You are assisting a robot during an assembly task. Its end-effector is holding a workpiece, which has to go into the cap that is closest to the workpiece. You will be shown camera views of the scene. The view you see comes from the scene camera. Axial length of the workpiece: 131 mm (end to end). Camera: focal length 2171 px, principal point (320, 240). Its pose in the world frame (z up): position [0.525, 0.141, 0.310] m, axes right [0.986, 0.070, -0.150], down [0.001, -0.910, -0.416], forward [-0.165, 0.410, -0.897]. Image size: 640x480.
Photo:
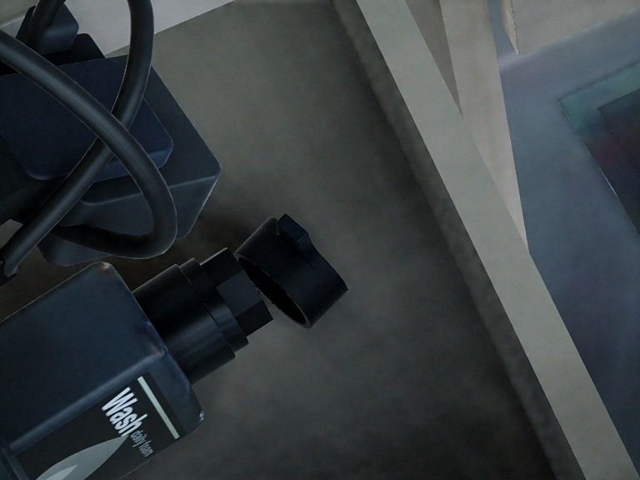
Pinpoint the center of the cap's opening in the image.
(272, 291)
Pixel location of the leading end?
(249, 283)
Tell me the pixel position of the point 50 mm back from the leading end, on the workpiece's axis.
(96, 381)
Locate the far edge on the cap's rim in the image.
(266, 296)
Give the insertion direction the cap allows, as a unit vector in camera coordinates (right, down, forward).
[0.69, -0.70, 0.21]
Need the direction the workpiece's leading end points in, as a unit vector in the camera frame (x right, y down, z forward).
[0.84, -0.54, 0.11]
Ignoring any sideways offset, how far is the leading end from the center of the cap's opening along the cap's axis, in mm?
4.7 mm
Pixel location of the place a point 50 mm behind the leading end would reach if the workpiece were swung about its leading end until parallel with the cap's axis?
(121, 412)
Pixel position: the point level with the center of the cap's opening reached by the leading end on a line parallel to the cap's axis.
(260, 271)
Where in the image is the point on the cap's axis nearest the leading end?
(260, 302)
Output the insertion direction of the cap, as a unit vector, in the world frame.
[0.64, 0.77, 0.00]
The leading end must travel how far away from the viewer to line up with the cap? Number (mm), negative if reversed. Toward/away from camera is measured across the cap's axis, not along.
9.2
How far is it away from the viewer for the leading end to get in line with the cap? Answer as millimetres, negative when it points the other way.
9.2
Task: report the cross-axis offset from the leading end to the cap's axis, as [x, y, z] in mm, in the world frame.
[1.4, -1.2, -10.9]
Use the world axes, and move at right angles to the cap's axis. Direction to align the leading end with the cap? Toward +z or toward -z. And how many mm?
-z, 10.9 mm
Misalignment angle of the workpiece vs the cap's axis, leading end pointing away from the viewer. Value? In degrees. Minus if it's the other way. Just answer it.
-6
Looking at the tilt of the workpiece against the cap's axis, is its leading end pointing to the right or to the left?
Right
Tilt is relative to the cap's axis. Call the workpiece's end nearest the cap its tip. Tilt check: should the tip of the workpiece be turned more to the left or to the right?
left
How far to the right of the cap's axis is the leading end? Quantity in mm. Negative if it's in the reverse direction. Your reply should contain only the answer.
-6.1
